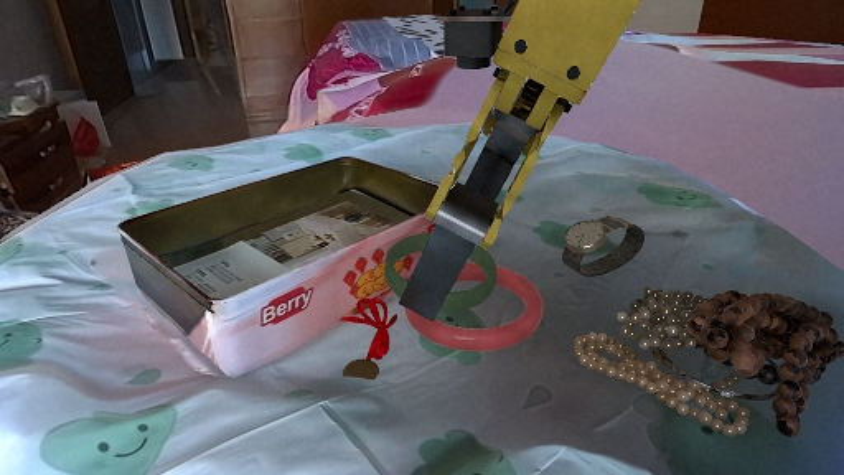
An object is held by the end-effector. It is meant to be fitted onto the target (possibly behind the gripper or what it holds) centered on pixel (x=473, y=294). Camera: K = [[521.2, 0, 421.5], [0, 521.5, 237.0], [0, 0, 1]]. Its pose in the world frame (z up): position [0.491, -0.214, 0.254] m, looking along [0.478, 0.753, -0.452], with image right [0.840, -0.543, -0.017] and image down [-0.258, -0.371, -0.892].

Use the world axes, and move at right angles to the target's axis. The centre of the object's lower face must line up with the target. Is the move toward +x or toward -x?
+x
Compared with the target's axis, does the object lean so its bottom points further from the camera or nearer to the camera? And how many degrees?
further, 4 degrees
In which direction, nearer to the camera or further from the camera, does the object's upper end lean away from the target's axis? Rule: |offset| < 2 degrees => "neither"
nearer
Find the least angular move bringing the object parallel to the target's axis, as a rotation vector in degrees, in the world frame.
[-7, -3, 0]
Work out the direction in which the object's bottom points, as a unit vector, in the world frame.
[-0.05, 0.12, -0.99]
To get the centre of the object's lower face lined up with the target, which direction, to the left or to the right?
right
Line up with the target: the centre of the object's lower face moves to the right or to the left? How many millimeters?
right, 21 mm
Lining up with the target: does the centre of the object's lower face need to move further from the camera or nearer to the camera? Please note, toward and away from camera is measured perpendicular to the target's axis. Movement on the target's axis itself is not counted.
nearer
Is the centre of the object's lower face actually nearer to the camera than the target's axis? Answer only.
no
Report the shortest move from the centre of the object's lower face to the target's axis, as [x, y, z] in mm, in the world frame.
[13.0, -17.8, 0.0]
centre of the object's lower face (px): (439, 277)
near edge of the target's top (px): (474, 335)
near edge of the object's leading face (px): (436, 312)
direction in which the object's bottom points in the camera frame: [-0.09, 0.85, 0.52]
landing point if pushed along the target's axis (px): (439, 287)
